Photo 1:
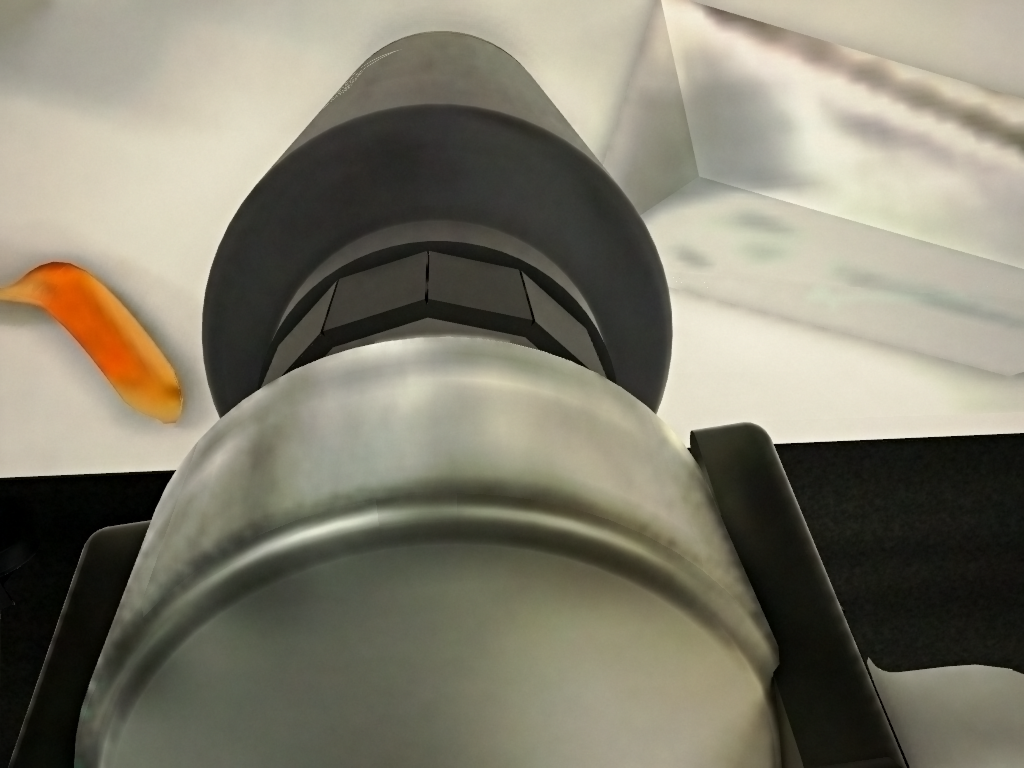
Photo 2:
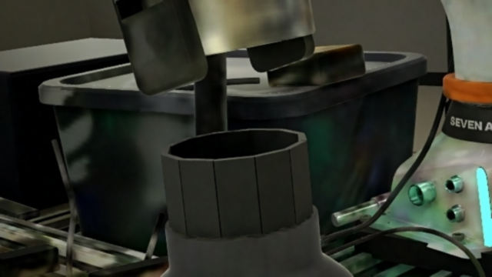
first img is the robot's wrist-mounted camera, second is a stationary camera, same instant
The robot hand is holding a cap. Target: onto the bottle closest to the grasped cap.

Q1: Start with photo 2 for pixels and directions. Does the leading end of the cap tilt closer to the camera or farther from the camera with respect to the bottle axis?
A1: Closer

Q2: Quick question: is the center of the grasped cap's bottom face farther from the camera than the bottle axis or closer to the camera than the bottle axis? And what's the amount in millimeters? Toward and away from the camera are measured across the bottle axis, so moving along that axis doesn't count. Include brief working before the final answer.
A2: Photo 2: leading end at (230, 48), bottle at (233, 142)
Photo 1: leading end at (440, 601), bottle at (438, 494)
Let g be the gap along the axis, d the offset away from photo 2's camera, and s the offset to the right in photo 2
s ≈ 1.7 mm
In photo 2 it looks 27.2 mm out along the axis: 0.98 g + 0.19 d = 27.2
In photo 1 it looks 0.3 mm across the axis (right is positive): -0.64 d - 0.77 s = 0.3
Solving: g = 28.2 mm, d = -2.5 mm
Answer: Closer, 2.5 mm

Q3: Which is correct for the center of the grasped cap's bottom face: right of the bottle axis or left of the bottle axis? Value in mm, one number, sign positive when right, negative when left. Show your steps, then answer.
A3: Leading end at (230, 48), bottle at (233, 142)
Gap along the axis ≈ 28.1 mm
Pushed straight on, it lands at (239, 144)
Its miss has a component of 5.7 px right
Scale that way ≈ 3.39 px/mm
Offset = 5.7 / 3.39 = 1.7 mm
Answer: +1.7

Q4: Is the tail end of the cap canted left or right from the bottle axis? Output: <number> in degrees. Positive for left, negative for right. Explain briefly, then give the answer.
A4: Leading end at (230, 48)
10 mm back along its center line: (224, 14)
If it were straight, that would be at (227, 13)
The difference has a component of 3.3 px left
At about 3.48 px/mm, that's 3.3 / 3.48 = 0.9 mm
Its tail end leans asin(0.9 / 10) = 5° that way, so its leading end points right
Answer: +5

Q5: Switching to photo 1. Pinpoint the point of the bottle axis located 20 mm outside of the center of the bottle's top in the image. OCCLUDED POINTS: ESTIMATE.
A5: (436, 585)

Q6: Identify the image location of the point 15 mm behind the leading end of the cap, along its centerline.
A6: (444, 722)

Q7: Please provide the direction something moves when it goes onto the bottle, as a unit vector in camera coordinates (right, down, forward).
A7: [-0.05, -0.33, 0.94]

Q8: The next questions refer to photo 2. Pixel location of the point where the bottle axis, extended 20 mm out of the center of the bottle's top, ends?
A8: (227, 76)

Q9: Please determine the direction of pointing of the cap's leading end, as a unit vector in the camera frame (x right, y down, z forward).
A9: [0.19, 0.98, 0.12]

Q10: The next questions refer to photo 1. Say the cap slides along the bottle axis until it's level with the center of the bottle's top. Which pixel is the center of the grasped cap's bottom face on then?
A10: (442, 469)

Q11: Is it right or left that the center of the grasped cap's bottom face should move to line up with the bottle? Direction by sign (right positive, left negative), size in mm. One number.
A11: -0.3

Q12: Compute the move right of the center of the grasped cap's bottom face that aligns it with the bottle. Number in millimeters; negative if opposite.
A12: -0.3
